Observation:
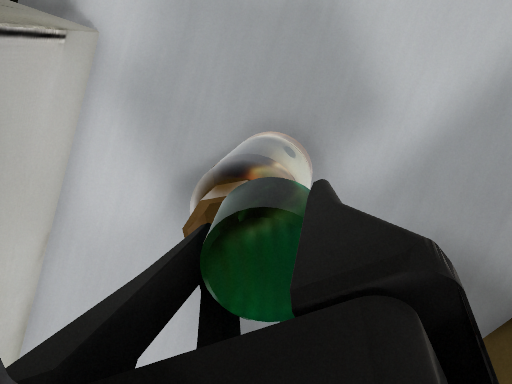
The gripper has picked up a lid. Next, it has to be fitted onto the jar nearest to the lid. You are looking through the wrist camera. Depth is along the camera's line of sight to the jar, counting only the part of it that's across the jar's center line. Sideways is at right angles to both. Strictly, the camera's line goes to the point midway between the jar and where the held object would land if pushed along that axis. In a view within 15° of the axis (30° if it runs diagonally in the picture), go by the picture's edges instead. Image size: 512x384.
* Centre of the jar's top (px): (227, 239)
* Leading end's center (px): (273, 230)
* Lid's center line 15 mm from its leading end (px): (267, 256)
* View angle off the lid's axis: 25.3°
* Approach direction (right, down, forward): [0.17, -0.25, 0.95]
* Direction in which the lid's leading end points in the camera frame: [0.12, -0.35, 0.93]
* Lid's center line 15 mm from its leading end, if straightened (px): (264, 250)
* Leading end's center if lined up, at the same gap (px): (223, 245)
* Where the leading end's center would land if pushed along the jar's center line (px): (275, 225)

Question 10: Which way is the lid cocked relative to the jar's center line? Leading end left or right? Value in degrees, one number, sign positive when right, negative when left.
-5.3

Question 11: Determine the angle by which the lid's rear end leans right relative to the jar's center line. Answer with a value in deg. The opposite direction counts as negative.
+5.3

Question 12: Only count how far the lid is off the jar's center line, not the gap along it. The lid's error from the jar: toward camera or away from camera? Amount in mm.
Toward camera, 11 mm.

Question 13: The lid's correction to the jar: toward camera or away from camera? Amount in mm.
Away from camera, 11 mm.

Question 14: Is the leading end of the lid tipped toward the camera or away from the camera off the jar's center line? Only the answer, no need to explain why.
Toward
